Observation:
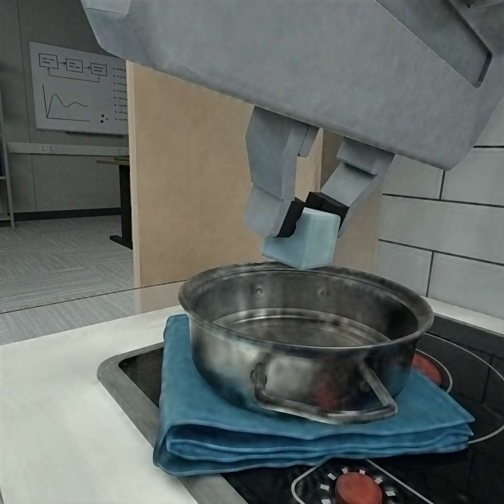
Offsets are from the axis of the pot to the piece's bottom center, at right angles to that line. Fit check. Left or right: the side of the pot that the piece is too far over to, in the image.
Left
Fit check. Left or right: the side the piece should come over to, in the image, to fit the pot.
Right
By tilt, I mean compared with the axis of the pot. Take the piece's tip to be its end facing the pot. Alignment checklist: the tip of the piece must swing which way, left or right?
right
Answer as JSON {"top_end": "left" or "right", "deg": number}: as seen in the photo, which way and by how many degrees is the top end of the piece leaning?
{"top_end": "right", "deg": 7}
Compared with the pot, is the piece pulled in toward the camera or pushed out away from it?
Pushed out
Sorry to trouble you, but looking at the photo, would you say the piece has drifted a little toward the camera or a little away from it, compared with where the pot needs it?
away
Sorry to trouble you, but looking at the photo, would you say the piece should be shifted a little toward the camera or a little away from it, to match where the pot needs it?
toward
